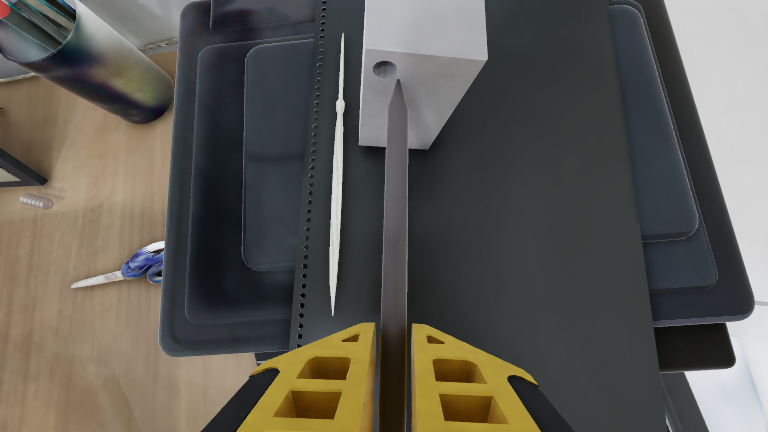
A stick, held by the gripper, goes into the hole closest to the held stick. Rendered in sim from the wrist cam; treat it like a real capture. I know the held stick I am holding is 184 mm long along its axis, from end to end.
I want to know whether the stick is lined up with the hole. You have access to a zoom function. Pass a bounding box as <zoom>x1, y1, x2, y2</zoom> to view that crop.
<zoom>330, 40, 470, 180</zoom>
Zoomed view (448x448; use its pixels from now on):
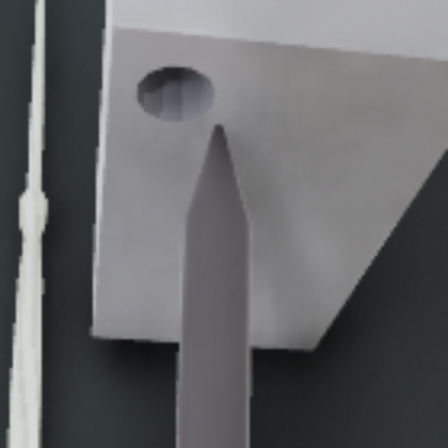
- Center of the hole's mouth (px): (175, 95)
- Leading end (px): (218, 124)
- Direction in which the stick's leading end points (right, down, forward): [0.03, -0.97, 0.24]
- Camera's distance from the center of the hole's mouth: 12.3 cm
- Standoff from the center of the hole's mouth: 2 mm
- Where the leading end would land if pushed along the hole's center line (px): (218, 109)
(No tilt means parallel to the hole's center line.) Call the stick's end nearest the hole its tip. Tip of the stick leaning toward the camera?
No
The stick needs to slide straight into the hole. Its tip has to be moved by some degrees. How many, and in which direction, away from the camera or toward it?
4 degrees, toward the camera.
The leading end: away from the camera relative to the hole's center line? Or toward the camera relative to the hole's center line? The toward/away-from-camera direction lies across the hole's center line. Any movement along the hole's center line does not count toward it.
Away
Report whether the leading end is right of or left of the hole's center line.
Right
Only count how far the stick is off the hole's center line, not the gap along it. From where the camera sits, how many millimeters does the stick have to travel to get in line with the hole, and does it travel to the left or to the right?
5 mm, to the left
